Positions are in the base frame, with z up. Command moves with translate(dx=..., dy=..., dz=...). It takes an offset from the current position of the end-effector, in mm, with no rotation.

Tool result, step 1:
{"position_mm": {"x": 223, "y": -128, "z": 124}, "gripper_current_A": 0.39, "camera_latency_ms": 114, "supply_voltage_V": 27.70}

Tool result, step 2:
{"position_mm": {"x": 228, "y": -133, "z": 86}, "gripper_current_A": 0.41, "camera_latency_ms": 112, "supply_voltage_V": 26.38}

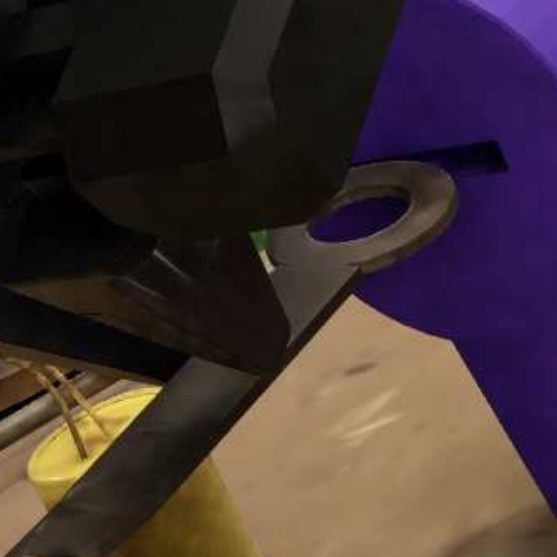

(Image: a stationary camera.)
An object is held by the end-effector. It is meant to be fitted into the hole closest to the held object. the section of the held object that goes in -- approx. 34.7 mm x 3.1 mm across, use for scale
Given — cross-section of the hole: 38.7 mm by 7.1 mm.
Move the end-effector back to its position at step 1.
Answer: translate(dx=-5, dy=5, dz=38)
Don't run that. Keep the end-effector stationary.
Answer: translate(dx=0, dy=0, dz=0)
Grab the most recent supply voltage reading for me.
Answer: 26.38 V
